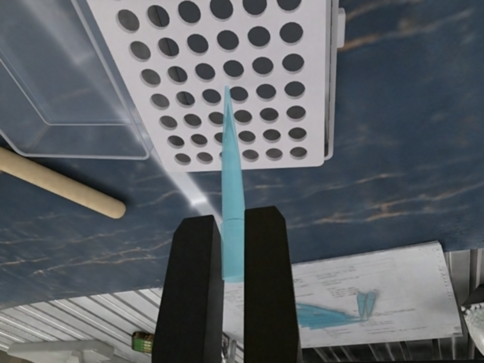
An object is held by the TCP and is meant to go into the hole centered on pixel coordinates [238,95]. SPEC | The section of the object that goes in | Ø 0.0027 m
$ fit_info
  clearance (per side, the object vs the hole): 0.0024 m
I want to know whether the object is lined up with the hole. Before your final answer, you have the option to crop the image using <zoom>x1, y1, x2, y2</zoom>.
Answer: <zoom>170, 0, 310, 140</zoom>
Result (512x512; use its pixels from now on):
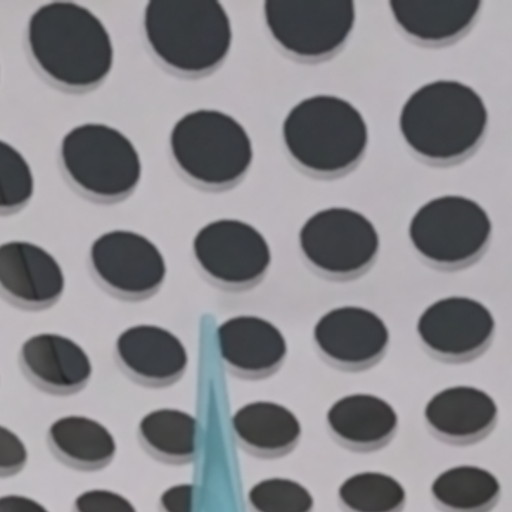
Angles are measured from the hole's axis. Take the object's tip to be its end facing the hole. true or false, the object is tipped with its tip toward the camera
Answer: true
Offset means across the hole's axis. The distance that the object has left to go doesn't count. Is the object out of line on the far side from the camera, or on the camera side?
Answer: On the camera side, 4 mm.
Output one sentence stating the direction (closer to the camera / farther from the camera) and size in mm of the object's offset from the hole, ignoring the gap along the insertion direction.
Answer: The object is 4 mm closer to the camera.
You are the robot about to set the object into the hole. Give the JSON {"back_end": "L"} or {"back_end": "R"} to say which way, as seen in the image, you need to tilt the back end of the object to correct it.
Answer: {"back_end": "L"}
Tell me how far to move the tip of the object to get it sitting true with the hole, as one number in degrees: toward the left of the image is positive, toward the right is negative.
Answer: -12°
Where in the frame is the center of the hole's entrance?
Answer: (248, 349)
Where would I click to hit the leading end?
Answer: (207, 318)
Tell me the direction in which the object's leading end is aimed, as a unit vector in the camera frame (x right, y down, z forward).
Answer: [-0.06, -0.89, 0.45]
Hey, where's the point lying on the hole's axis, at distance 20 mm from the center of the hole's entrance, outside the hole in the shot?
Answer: (225, 472)
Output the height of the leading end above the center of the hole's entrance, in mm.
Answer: 2
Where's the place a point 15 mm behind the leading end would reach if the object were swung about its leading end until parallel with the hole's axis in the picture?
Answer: (186, 408)
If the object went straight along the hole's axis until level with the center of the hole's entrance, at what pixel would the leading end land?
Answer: (210, 308)
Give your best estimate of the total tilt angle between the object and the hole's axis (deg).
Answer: 18
